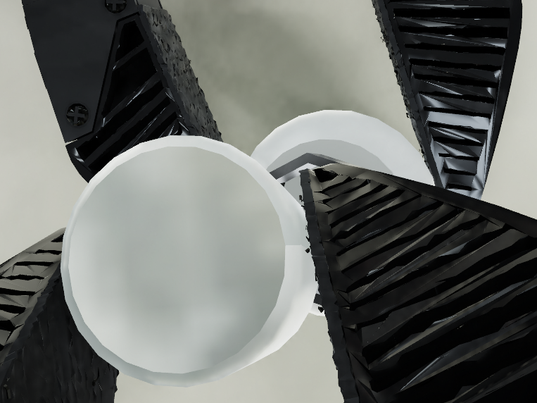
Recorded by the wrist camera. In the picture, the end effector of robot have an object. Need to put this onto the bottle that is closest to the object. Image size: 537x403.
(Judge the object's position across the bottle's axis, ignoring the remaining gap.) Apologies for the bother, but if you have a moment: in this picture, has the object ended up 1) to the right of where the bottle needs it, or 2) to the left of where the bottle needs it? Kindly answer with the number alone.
2
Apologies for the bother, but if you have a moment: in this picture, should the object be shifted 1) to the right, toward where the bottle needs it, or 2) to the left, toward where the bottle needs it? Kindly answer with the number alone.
1
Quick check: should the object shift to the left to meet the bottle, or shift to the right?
It should shift to the right.
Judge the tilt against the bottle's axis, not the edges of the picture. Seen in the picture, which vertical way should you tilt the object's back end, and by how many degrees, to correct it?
Down, 8°
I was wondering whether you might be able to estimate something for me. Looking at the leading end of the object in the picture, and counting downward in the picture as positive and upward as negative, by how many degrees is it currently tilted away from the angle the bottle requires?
+8°
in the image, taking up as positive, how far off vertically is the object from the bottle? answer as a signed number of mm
-4.4 mm
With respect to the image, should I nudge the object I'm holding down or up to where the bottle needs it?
up
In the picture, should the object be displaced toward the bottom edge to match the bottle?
No
